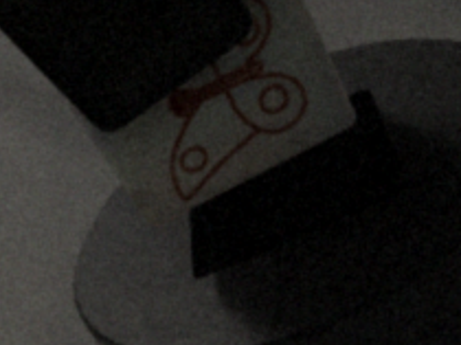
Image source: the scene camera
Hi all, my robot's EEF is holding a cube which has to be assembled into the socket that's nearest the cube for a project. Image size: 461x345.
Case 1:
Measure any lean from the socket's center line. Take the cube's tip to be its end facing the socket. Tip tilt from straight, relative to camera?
6° away from the camera.
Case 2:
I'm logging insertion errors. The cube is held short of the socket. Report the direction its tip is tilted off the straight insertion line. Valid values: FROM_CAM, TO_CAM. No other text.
FROM_CAM
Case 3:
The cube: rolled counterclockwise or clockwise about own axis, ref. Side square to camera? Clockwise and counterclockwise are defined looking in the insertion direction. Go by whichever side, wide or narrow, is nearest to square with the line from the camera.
clockwise
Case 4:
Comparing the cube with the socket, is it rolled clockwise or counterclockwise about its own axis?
counterclockwise
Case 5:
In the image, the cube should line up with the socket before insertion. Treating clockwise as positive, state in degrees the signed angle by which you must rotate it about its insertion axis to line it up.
+5°
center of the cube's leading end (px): (233, 122)
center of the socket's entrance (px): (286, 177)
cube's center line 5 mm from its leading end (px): (217, 93)
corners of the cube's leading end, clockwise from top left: (127, 119), (303, 24), (361, 125), (152, 233)
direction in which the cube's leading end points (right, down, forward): [0.40, 0.62, 0.68]
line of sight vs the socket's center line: 61°
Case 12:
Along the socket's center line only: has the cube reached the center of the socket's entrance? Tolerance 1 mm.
no
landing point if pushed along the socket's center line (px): (267, 186)
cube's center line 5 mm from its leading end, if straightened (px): (217, 91)
